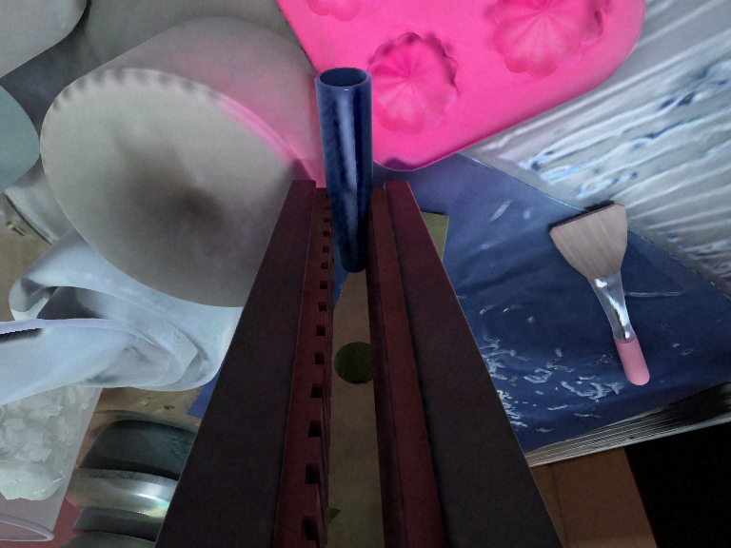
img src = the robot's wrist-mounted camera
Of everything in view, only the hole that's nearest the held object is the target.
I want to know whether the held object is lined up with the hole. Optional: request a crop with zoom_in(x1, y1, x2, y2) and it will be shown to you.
zoom_in(250, 140, 550, 440)
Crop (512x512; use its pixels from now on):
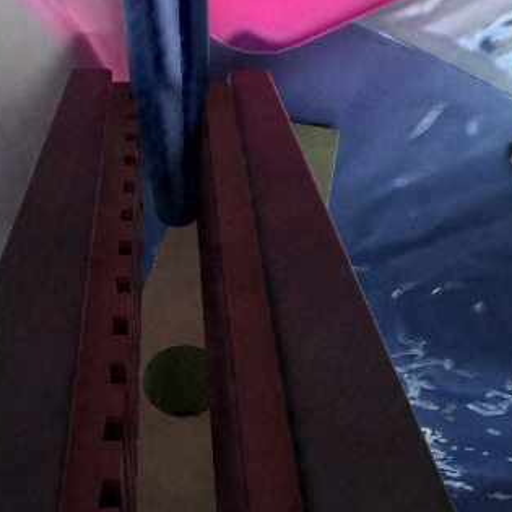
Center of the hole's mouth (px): (184, 379)
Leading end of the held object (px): (177, 214)
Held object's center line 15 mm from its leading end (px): (172, 123)
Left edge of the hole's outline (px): (142, 380)
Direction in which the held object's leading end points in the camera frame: [0.02, 0.68, 0.73]
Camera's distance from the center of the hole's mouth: 11.0 cm
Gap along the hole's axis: 32.4 mm
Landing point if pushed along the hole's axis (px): (180, 356)
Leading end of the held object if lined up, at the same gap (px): (181, 239)

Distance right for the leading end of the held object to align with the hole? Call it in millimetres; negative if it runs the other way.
0.5

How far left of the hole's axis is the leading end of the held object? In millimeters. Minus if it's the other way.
0.5

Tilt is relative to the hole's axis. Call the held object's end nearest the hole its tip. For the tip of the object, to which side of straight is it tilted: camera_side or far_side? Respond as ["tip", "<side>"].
["tip", "far_side"]

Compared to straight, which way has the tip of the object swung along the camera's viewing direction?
Away from the camera

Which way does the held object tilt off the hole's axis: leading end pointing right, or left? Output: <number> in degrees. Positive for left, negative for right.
-1

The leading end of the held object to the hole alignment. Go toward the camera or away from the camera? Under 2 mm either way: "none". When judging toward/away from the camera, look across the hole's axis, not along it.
Toward
